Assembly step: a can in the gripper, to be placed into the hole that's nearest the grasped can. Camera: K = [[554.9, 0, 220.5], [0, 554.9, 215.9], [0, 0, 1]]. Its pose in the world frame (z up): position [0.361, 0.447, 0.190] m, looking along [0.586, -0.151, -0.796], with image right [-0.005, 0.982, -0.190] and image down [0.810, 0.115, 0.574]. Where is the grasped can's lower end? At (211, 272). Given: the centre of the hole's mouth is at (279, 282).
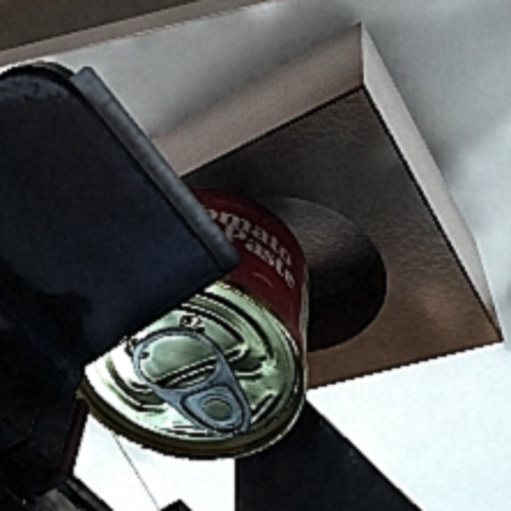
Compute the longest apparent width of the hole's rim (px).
208 px

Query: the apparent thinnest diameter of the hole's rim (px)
153 px

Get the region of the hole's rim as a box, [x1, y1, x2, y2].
[180, 196, 386, 352]

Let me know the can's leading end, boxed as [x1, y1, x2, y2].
[119, 186, 308, 345]

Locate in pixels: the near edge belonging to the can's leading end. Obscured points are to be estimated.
(227, 188)

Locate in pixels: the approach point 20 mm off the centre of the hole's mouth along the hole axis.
(271, 336)

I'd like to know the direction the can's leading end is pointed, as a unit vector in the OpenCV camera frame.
[0.17, -0.48, 0.86]

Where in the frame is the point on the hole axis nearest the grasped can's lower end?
(278, 292)

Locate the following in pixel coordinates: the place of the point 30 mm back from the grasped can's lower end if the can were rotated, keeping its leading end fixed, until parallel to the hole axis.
(184, 358)

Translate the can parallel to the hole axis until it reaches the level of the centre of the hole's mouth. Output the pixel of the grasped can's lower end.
(214, 263)

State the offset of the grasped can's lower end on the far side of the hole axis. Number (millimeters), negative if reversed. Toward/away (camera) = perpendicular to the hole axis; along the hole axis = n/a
-1.4

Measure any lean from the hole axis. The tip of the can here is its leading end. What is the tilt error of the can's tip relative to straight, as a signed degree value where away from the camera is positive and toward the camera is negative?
+6°

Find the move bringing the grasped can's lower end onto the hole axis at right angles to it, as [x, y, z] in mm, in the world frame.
[4.0, 18.4, 0.0]

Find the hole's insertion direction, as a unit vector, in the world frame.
[0.00, 0.00, -1.00]

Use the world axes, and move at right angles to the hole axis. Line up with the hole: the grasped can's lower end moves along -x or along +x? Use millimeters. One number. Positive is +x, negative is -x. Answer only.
4.0

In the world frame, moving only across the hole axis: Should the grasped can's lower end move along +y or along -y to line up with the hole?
+y
